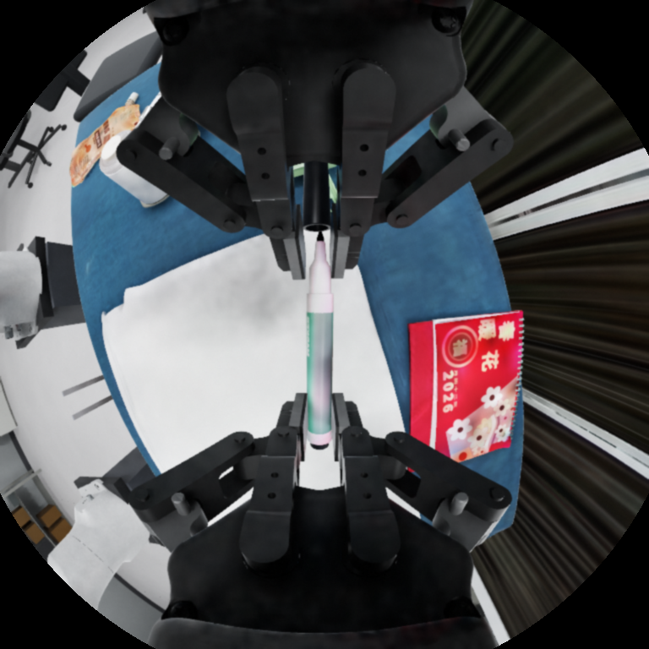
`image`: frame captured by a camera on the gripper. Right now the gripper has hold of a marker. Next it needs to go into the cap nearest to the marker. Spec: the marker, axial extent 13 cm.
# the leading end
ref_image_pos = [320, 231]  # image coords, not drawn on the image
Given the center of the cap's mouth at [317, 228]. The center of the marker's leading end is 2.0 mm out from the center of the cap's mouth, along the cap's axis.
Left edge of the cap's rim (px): [305, 228]
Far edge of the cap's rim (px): [317, 231]
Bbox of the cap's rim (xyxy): [305, 224, 328, 231]
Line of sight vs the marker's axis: 77 degrees
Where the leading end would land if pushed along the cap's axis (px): [320, 228]

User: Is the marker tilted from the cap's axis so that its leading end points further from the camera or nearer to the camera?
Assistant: Nearer

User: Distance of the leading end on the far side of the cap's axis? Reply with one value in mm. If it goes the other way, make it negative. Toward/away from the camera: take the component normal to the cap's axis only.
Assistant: +0.1

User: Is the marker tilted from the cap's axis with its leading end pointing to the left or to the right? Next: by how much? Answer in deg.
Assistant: Right, 2 degrees

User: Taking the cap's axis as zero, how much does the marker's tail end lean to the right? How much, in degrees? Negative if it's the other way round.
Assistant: -2
